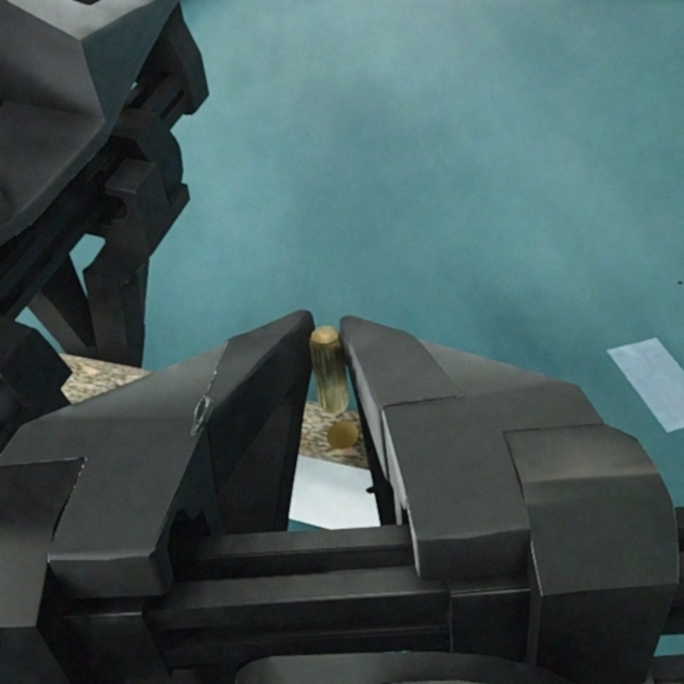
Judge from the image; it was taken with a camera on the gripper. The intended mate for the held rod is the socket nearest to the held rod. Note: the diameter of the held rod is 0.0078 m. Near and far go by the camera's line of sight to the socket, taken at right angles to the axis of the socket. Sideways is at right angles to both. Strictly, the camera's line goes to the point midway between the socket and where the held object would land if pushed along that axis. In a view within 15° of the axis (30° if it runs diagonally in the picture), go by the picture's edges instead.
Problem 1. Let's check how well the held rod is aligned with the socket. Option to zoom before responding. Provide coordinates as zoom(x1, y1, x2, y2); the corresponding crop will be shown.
zoom(240, 310, 400, 470)
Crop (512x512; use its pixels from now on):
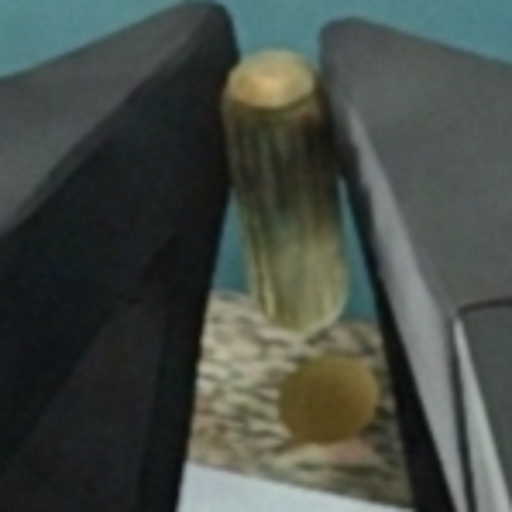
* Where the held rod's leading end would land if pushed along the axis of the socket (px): (312, 331)

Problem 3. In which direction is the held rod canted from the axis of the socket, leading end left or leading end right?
Left

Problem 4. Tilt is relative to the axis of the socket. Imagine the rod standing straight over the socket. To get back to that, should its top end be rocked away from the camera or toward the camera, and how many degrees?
Toward the camera, 5.6 degrees.

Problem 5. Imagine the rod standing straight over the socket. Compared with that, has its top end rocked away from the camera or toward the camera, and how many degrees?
Away from the camera, 5.6 degrees.
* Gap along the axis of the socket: 4 mm
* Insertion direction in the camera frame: [0.21, 0.60, 0.77]
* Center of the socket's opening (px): (327, 399)
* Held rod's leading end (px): (302, 306)
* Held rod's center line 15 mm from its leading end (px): (284, 172)

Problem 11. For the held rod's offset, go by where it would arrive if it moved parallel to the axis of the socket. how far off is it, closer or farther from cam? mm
farther, 6 mm

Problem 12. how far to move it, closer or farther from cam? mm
closer, 6 mm
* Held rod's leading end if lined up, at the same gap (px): (316, 375)
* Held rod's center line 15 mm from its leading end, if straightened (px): (256, 199)
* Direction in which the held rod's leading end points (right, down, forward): [0.08, 0.72, 0.68]
